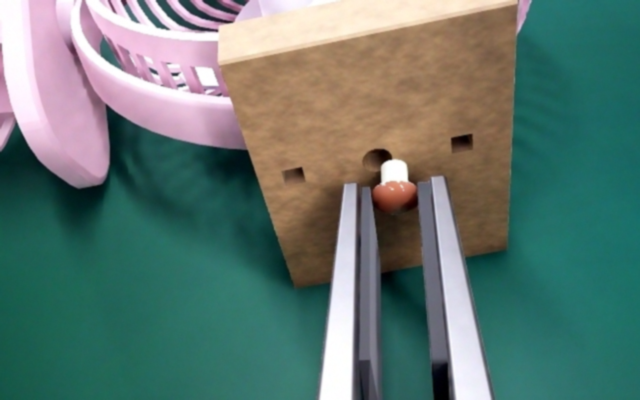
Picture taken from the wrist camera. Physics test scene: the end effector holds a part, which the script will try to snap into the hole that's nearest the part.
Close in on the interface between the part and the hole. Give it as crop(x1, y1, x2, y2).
crop(330, 110, 450, 230)
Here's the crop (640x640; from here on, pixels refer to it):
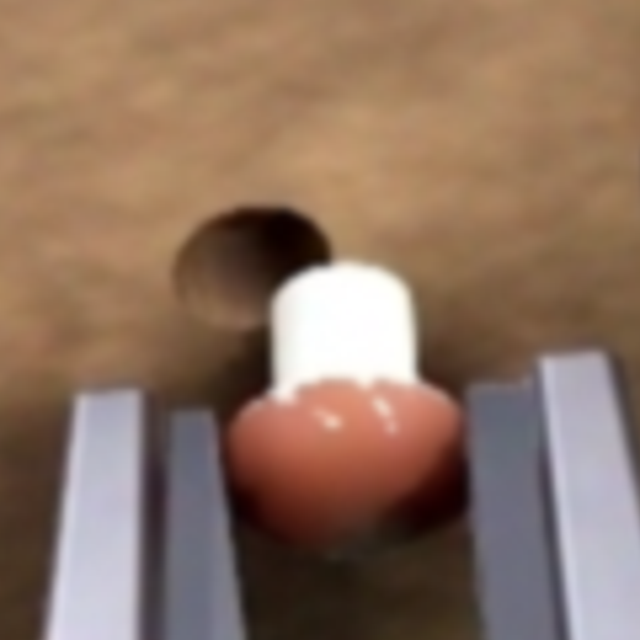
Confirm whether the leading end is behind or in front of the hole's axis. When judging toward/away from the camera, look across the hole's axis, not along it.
behind
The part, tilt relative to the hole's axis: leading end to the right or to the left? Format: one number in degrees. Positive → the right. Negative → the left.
9
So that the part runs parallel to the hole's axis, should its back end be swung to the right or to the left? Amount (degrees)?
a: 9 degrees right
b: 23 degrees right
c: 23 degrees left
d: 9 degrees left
a
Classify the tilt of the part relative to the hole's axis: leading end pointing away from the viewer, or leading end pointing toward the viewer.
toward
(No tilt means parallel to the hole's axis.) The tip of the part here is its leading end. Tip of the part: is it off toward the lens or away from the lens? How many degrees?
Toward the lens, 7°
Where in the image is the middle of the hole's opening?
(251, 268)
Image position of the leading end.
(341, 309)
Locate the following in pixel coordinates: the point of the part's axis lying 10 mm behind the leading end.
(351, 476)
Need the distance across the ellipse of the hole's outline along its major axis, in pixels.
164
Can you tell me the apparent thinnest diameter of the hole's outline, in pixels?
119
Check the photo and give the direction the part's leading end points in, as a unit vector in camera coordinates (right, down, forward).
[0.03, -0.80, 0.59]
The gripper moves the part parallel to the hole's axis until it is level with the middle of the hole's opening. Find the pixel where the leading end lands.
(338, 297)
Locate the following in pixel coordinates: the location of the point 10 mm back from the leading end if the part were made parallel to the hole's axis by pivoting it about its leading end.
(379, 453)
